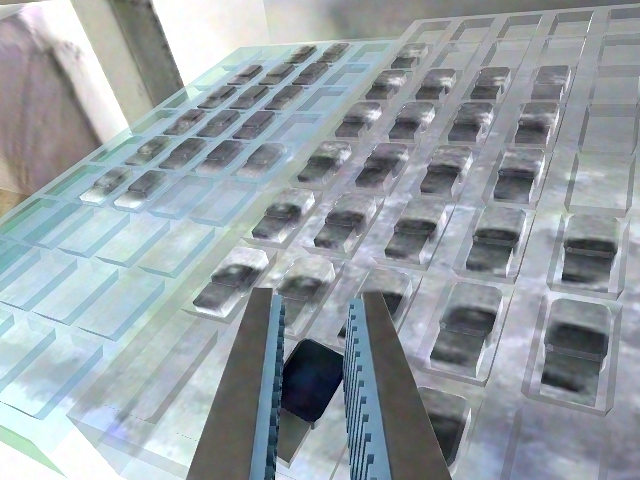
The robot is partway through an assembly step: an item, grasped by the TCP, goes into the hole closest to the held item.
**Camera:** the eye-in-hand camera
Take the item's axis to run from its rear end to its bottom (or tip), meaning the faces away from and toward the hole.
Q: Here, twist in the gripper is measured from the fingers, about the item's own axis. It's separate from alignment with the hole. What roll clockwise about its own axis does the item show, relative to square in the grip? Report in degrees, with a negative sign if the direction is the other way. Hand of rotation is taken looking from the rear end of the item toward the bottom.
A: +29

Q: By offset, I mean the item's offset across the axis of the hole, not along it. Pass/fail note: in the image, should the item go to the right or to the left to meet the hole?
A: To the right

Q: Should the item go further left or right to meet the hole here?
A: right

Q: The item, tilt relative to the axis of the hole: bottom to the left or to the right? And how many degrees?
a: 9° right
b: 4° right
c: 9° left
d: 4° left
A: c

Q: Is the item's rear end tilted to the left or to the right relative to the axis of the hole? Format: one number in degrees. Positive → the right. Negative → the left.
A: +9

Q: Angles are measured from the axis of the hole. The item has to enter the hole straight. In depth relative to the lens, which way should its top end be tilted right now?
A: Away from the lens

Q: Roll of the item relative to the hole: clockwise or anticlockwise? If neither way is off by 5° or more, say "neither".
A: neither

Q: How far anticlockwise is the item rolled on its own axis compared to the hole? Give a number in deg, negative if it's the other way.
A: -4

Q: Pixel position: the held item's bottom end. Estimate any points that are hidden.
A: (298, 404)

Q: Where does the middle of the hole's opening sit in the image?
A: (319, 413)

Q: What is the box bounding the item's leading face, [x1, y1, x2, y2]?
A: [249, 349, 346, 469]

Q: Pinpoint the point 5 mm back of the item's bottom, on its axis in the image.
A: (298, 396)

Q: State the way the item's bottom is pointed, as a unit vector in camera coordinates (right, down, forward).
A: [-0.05, 0.63, 0.78]

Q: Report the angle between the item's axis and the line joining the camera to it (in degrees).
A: 22

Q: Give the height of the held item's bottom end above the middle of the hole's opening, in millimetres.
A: 5.3

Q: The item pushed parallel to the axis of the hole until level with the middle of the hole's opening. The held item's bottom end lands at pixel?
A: (303, 417)

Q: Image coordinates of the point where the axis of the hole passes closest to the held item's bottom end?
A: (314, 401)
